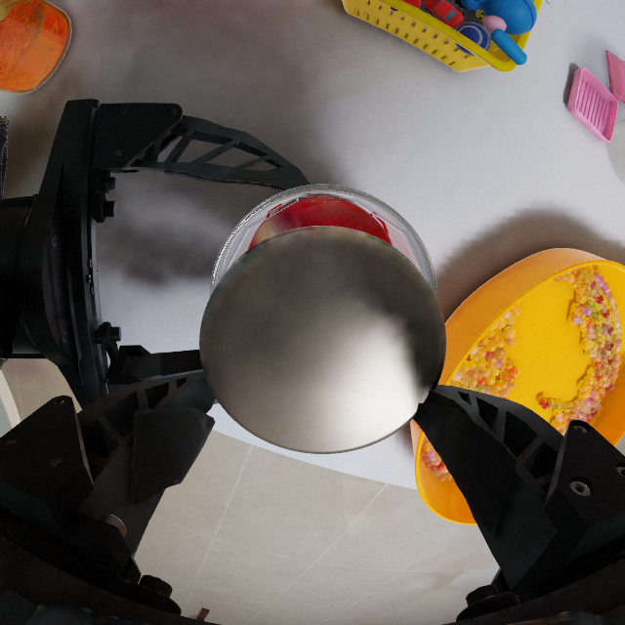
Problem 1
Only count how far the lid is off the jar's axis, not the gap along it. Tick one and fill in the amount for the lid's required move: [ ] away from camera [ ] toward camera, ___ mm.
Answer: Toward camera, 14.0 mm
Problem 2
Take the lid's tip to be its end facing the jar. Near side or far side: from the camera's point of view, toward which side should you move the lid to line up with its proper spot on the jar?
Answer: Near side
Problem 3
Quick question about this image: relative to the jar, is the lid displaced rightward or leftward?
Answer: It's displaced leftward.
